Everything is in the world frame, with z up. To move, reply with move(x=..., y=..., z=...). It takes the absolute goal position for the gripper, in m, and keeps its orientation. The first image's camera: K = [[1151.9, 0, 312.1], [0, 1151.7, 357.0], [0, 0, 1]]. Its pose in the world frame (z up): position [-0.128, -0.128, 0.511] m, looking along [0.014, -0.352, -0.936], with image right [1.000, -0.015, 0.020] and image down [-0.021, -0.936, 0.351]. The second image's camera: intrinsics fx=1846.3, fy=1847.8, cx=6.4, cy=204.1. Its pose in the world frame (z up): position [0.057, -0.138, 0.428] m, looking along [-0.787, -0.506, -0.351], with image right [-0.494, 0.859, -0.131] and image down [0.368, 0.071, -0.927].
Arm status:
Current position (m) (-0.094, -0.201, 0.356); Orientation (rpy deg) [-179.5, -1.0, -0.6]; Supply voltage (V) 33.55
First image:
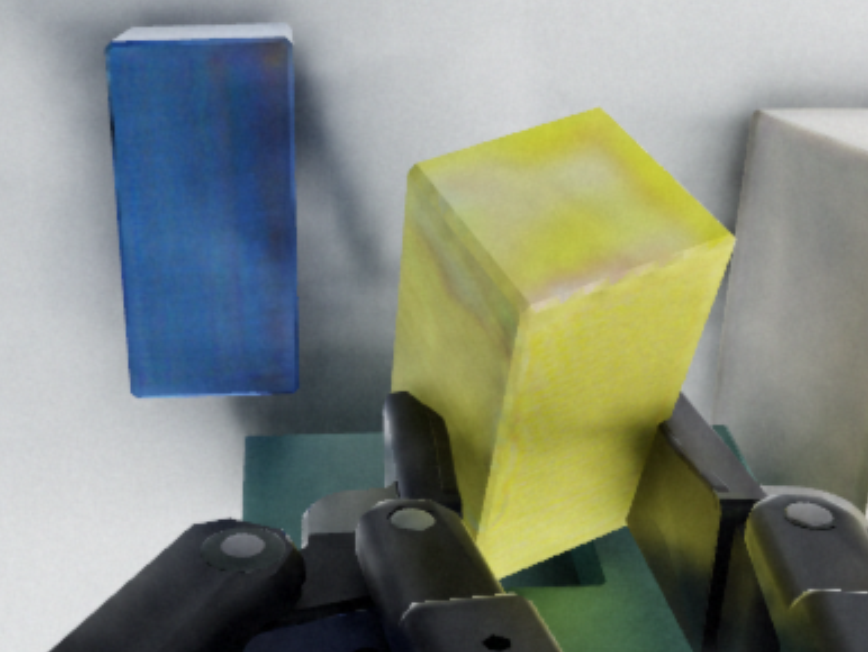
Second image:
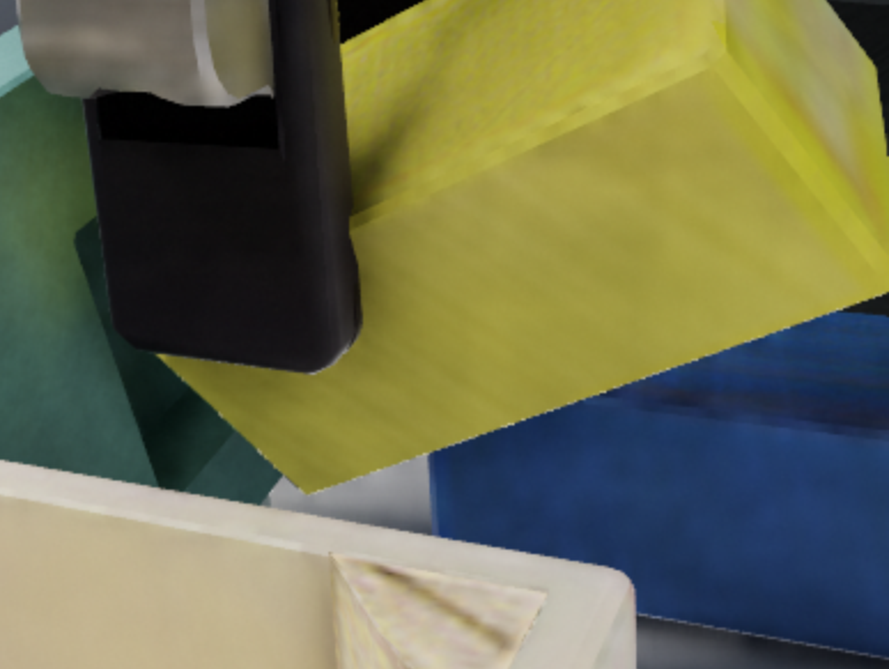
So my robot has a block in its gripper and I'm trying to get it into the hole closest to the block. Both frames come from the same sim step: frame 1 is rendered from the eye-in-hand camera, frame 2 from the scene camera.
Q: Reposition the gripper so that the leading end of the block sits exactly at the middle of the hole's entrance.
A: move(x=-0.096, y=-0.208, z=0.354)
